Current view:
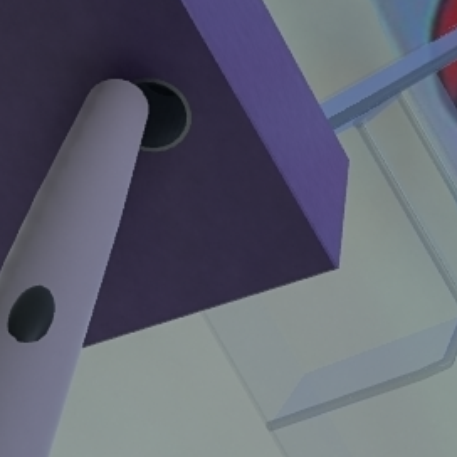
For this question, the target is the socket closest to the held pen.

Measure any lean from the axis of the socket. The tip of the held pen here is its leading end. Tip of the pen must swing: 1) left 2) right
2
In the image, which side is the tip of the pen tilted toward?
Left
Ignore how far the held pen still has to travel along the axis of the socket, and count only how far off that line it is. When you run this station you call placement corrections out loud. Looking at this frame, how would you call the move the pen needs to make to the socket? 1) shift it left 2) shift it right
2
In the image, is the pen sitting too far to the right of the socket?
No
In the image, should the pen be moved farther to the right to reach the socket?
Yes
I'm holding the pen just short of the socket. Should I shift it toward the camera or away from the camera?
I should shift it away from the camera.
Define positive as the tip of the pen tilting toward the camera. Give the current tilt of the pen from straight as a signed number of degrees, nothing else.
-4
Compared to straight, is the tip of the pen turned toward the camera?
No
